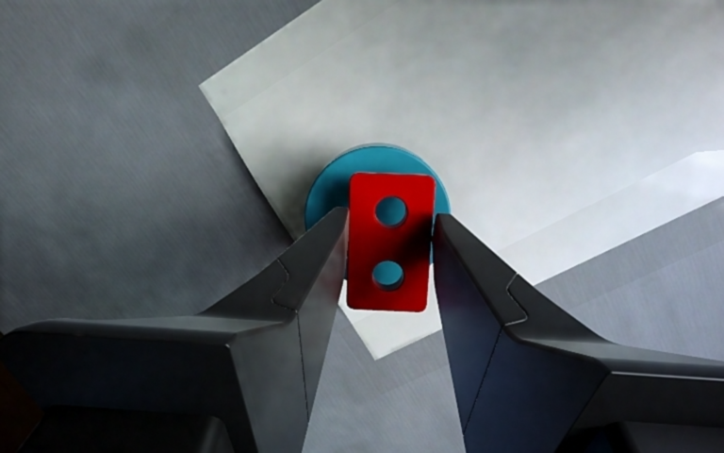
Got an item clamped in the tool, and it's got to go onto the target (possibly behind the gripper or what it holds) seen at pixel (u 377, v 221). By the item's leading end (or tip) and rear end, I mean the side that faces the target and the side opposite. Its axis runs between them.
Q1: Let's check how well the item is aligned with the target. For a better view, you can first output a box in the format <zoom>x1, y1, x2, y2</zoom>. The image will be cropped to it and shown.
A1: <zoom>260, 90, 530, 360</zoom>
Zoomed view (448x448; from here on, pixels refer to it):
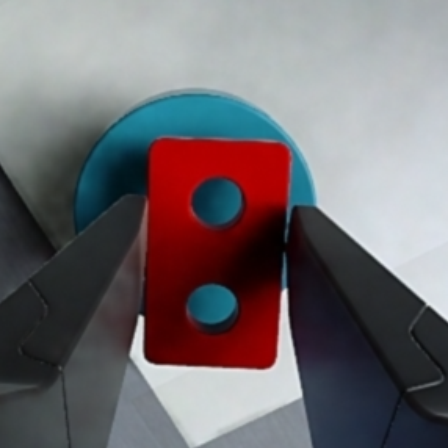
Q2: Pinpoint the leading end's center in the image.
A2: [213, 249]
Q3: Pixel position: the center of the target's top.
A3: [194, 218]
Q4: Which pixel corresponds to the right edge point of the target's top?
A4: [318, 208]
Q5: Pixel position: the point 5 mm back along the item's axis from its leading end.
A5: [214, 255]
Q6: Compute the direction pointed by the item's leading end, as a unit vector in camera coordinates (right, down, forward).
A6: [0.03, -0.19, 0.98]
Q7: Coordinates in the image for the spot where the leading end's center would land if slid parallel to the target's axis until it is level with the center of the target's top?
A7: [211, 232]
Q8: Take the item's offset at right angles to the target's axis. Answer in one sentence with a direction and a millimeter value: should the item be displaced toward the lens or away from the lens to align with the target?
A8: It should be displaced 3.2 mm toward the lens.
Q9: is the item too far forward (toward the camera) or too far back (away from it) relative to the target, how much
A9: too far back, 3.2 mm
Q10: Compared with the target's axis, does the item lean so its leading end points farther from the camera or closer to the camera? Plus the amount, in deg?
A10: Farther, 7°
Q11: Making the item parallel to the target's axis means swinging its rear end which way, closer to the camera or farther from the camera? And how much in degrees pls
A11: Farther, 7°
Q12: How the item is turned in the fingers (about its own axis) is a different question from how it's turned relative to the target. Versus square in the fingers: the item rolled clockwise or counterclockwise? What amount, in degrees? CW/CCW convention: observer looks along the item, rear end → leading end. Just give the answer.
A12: Counterclockwise, 1°
